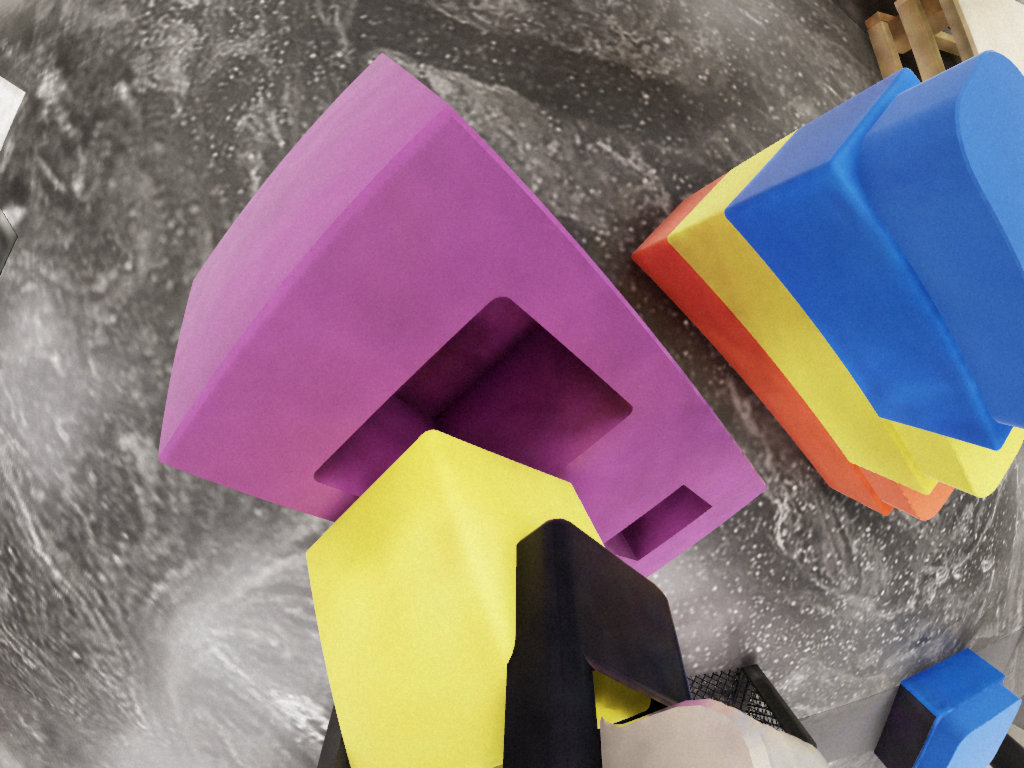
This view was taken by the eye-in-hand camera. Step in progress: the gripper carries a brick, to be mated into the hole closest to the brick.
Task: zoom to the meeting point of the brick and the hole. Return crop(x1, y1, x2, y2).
crop(180, 20, 770, 610)
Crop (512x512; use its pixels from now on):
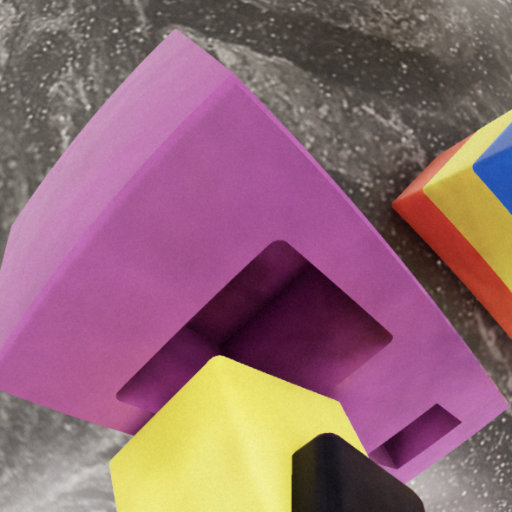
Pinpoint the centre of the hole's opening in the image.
[265, 367]
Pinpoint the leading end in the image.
[227, 434]
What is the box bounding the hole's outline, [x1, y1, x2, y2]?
[111, 235, 395, 445]
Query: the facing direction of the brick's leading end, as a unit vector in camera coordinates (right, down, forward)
[-0.35, -0.66, 0.66]
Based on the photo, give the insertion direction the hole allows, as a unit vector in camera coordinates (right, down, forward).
[-0.35, -0.66, 0.66]
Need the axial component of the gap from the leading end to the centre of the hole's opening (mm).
1.8
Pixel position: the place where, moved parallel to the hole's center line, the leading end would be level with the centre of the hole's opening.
[224, 426]
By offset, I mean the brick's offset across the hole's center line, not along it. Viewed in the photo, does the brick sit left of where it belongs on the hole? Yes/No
Yes
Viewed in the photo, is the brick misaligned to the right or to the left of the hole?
Left
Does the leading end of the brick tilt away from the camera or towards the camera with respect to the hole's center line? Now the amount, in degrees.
0 deg
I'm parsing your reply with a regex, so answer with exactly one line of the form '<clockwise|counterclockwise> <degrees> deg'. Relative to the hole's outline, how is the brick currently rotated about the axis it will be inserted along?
counterclockwise 4 deg
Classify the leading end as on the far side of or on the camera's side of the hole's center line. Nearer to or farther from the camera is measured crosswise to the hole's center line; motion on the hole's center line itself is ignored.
Far side
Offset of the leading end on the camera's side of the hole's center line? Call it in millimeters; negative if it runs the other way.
-12.3
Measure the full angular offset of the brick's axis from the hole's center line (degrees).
0
